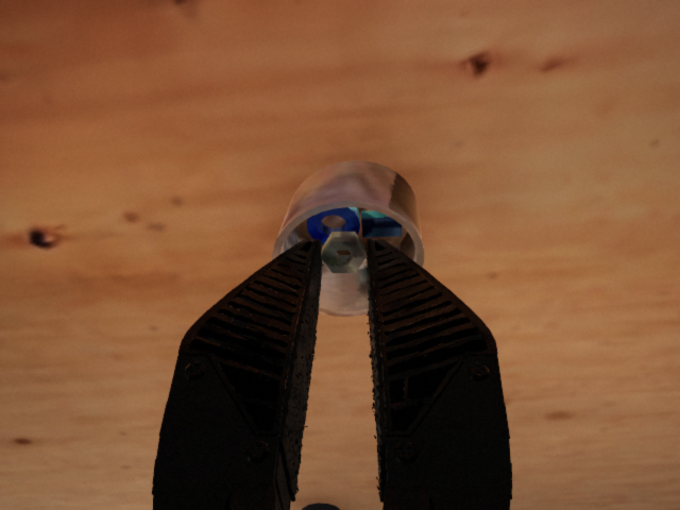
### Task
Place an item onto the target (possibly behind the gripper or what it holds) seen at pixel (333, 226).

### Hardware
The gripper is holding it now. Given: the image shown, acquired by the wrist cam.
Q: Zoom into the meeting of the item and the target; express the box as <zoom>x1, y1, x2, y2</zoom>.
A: <zoom>290, 180, 410, 300</zoom>
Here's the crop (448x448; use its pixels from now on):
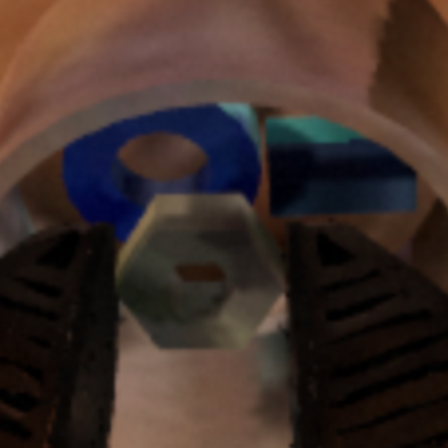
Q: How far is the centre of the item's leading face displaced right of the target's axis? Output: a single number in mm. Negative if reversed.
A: 3.3
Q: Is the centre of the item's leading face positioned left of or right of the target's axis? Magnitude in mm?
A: 3.3 mm right
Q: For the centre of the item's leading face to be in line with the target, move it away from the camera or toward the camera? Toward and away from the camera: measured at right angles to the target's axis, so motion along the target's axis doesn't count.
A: toward
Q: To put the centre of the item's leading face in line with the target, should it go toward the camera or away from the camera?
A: toward
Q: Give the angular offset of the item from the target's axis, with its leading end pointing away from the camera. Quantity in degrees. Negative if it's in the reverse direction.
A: 4.7
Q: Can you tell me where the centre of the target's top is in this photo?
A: (161,173)
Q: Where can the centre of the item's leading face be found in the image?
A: (201,253)
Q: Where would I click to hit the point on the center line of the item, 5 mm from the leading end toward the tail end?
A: (199,291)
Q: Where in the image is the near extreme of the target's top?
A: (163,91)
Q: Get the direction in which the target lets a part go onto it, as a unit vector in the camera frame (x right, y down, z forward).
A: [0.01, -0.65, 0.76]
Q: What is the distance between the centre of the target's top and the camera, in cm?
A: 18.5 cm
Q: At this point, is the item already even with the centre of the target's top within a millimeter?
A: no
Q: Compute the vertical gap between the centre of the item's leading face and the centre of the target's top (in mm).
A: 7.0
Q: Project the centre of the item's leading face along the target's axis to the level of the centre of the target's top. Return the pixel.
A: (202,198)
